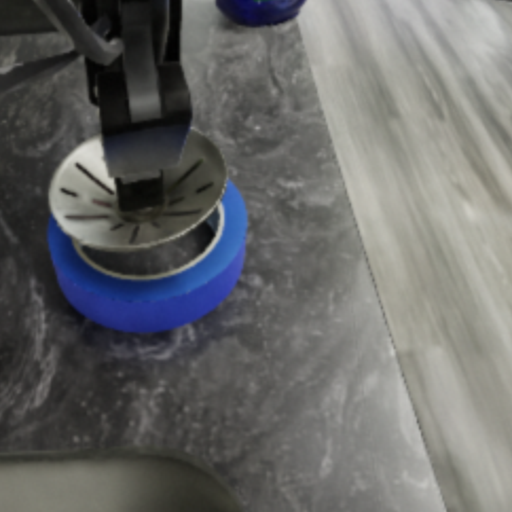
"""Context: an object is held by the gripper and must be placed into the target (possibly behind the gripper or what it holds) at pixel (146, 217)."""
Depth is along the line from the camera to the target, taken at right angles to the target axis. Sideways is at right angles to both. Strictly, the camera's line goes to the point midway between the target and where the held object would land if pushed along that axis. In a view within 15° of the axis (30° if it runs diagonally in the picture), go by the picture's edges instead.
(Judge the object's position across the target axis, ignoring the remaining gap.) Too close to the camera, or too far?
Too close.
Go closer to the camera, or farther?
Farther.
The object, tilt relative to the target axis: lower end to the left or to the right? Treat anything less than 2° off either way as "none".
Right
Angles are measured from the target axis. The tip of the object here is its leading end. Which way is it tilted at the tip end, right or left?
right
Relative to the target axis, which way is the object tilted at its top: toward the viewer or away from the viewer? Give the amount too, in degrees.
1° toward
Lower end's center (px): (141, 204)
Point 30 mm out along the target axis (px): (142, 172)
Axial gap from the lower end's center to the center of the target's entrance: 17 mm
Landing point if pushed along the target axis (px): (144, 229)
